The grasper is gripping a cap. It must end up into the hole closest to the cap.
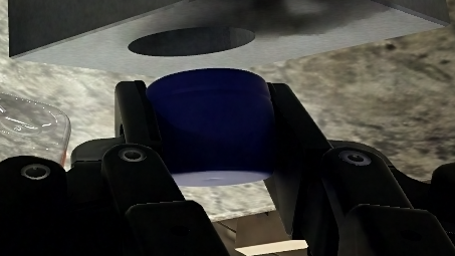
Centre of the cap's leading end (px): (204, 84)
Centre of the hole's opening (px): (190, 43)
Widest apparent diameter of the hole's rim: 128 px
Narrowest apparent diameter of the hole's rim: 28 px
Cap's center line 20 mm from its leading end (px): (212, 165)
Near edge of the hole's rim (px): (188, 28)
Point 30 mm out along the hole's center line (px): (201, 162)
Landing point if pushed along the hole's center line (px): (200, 41)
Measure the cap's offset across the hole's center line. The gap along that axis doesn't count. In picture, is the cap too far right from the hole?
Yes
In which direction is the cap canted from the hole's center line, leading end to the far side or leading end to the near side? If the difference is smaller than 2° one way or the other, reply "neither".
Far side
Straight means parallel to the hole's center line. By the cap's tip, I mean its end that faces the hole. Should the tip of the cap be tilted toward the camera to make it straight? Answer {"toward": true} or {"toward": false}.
{"toward": true}
